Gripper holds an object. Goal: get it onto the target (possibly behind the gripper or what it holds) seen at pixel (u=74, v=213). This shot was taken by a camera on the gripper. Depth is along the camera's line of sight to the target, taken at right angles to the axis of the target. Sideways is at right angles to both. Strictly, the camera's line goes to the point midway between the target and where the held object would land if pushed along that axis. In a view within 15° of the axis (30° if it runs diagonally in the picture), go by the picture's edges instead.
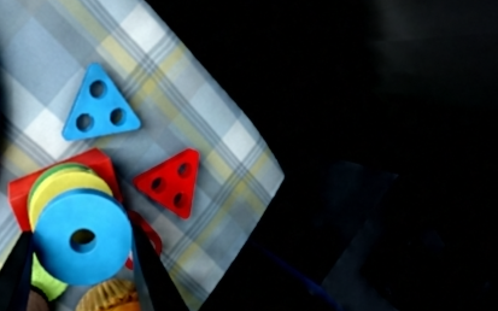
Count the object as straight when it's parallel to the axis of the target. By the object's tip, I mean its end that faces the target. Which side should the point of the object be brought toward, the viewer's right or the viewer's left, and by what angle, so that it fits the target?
The viewer's left, 13°
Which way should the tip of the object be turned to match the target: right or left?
Left
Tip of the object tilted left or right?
Right
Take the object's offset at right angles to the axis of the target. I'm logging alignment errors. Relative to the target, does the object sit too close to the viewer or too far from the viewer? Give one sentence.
It sits too far from the viewer.
